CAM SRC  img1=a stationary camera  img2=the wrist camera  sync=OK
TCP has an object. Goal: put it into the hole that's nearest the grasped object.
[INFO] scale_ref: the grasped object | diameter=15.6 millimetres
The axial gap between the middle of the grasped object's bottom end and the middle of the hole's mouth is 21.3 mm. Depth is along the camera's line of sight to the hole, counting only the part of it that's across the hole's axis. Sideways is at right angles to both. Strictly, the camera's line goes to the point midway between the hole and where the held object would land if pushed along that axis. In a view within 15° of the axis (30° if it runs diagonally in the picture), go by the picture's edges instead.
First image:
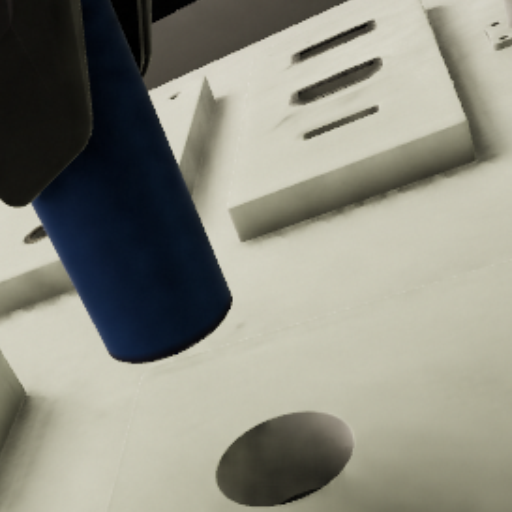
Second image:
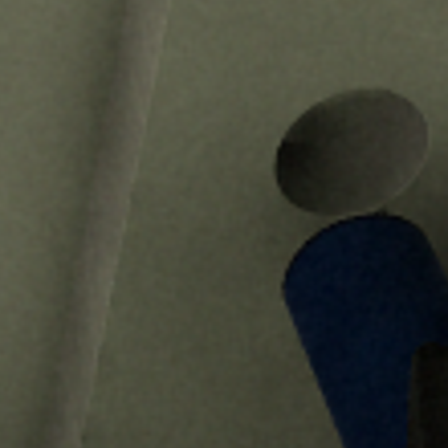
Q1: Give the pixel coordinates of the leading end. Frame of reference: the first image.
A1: (170, 325)
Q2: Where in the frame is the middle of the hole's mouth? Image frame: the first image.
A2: (282, 456)
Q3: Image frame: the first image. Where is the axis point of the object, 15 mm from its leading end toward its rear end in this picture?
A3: (117, 212)
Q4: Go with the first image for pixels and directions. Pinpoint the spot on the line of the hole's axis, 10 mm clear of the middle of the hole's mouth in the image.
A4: (255, 394)
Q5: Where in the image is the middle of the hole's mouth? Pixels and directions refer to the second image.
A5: (352, 155)
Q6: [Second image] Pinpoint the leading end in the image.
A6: (356, 271)
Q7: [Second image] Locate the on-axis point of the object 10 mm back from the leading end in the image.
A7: (387, 338)
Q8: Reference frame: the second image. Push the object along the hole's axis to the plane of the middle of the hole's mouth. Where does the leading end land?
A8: (300, 142)
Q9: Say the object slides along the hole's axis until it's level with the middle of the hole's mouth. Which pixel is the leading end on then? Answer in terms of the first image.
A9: (234, 459)
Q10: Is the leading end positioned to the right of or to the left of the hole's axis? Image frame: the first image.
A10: Left
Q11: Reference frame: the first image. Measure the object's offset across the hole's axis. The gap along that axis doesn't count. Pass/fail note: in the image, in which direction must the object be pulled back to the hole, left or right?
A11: Right
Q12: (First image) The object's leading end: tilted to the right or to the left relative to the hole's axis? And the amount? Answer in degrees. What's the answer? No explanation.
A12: Left, 1°
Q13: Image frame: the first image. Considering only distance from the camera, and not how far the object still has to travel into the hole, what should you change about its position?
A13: Move it closer to the camera
